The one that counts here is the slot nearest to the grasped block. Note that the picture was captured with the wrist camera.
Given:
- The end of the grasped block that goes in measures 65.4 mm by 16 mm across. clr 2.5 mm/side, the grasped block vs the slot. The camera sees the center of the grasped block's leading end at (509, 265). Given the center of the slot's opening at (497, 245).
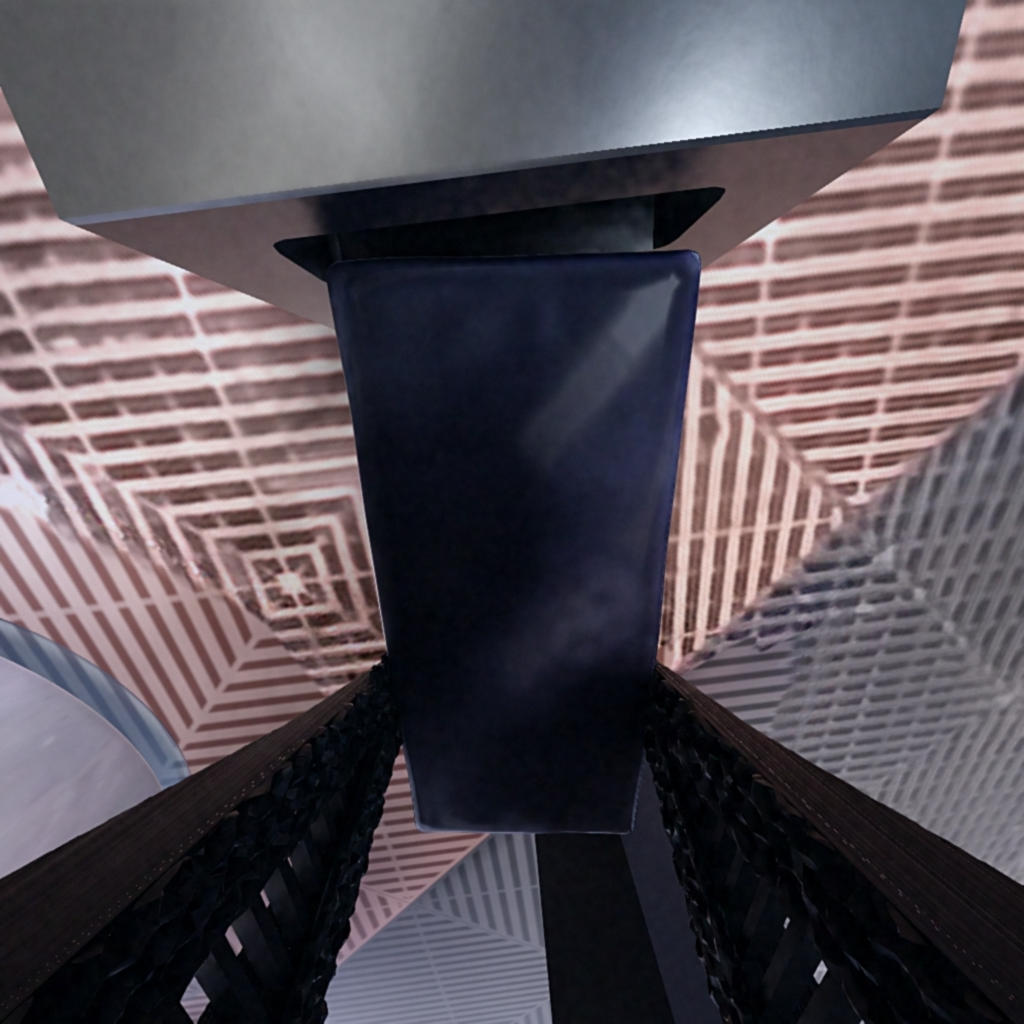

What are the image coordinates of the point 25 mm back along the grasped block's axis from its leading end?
(513, 405)
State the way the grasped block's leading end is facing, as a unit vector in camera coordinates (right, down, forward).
[-0.03, -0.96, -0.29]
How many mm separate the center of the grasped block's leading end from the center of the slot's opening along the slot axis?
2.4 mm
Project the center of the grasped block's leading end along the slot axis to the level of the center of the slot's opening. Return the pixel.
(508, 249)
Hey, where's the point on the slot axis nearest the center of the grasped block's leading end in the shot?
(498, 261)
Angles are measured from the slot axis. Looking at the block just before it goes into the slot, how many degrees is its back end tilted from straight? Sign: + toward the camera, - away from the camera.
+2°
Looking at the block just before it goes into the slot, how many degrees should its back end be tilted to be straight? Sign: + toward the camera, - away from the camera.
-2°
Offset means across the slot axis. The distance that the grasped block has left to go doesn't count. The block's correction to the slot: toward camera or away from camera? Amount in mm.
Toward camera, 2.5 mm.
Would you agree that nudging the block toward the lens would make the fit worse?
No
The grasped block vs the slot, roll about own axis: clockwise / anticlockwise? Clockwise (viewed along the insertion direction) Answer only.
anticlockwise
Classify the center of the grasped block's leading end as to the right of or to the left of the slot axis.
right
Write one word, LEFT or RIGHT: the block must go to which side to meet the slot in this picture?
LEFT
